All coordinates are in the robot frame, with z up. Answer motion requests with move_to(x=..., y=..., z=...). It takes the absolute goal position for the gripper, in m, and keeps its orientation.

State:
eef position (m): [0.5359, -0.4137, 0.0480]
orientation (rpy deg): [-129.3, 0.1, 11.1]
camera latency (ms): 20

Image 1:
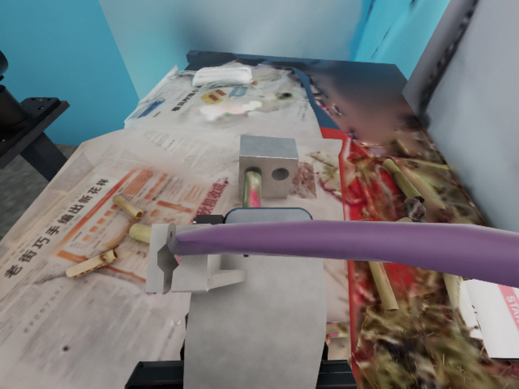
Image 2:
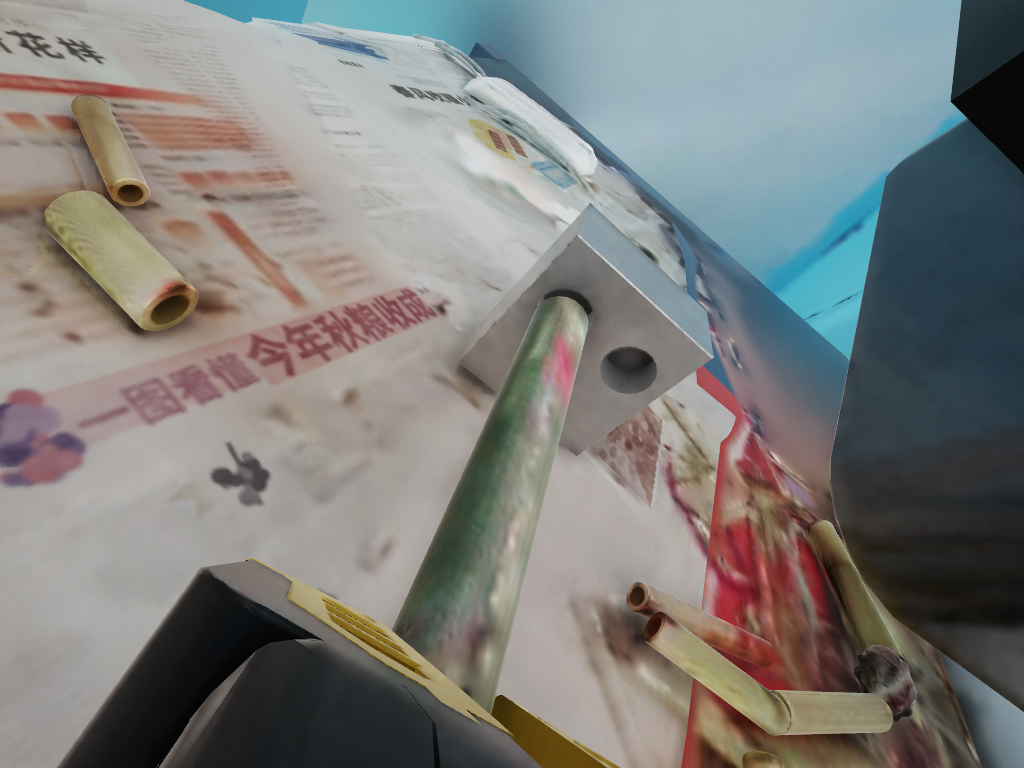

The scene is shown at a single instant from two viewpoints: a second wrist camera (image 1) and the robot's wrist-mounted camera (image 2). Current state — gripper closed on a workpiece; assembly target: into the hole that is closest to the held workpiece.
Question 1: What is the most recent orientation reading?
[-129.3, 0.1, 11.1]
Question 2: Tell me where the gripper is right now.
[0.5359, -0.4137, 0.0480]
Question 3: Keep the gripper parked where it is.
move_to(x=0.5359, y=-0.4137, z=0.0480)
